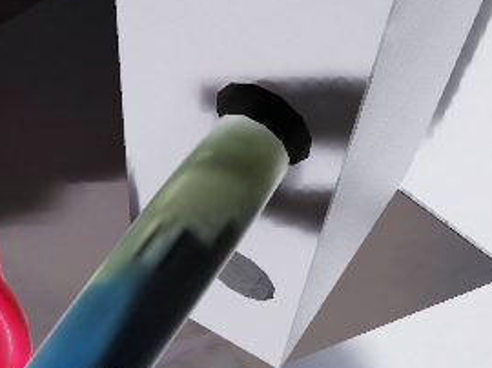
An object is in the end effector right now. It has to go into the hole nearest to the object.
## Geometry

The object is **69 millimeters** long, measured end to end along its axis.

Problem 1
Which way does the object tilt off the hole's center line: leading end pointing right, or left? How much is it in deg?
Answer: 0 deg
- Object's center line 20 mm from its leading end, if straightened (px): (152,280)

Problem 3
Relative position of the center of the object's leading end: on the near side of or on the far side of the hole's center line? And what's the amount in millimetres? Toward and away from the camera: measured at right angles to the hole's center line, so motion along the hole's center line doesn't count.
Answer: 5.2 mm to the near side
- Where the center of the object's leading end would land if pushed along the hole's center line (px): (281,105)
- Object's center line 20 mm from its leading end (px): (153,279)
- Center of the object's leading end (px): (251,146)

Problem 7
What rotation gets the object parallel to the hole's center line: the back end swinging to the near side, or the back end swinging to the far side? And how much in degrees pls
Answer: 1 deg to the far side
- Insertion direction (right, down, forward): [0.56, -0.77, 0.30]
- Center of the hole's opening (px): (262,125)
